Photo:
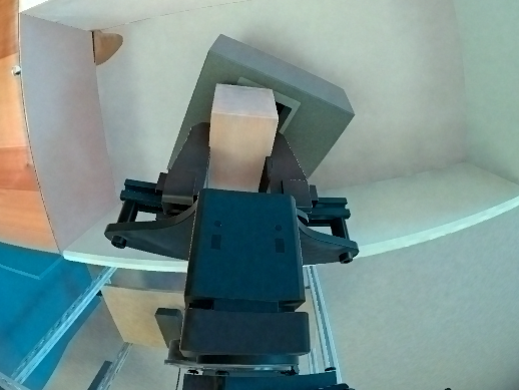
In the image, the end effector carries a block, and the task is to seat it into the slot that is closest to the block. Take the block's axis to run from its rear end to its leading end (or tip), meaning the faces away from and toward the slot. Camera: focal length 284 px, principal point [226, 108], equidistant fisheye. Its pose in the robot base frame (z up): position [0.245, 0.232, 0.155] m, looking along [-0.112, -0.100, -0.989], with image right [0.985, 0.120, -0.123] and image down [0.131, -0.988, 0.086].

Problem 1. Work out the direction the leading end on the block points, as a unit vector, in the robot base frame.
[-0.12, 0.40, -0.91]
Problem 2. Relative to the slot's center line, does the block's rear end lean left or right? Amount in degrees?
right, 7°
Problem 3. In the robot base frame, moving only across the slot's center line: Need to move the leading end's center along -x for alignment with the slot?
no
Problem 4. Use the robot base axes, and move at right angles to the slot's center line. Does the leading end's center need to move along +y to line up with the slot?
no
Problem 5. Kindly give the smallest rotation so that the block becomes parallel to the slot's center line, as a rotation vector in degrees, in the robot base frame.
[0, -6, -3]
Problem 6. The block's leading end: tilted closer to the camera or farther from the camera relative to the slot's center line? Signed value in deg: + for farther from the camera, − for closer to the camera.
+1
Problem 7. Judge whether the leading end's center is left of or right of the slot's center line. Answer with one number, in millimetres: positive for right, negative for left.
-5
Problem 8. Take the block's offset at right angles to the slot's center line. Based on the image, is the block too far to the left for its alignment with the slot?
Yes
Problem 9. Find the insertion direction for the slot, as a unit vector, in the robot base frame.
[0.00, 0.41, -0.91]
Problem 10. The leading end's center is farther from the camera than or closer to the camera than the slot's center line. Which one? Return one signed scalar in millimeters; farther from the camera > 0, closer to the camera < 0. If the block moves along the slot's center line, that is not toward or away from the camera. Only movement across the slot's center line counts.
-6
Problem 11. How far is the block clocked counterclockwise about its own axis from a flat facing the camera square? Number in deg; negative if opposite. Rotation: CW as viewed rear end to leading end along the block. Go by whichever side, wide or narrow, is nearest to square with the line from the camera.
-6
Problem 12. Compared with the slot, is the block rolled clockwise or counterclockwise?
counterclockwise
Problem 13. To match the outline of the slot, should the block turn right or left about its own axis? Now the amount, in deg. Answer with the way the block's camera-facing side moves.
right, 16°
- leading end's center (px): [238, 134]
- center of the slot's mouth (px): [244, 139]
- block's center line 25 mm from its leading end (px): [237, 162]
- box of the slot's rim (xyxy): [204, 86, 292, 182]
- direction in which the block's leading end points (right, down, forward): [0.04, -0.49, 0.87]
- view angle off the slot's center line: 36°
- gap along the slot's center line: 3 mm
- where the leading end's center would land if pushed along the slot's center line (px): [238, 130]
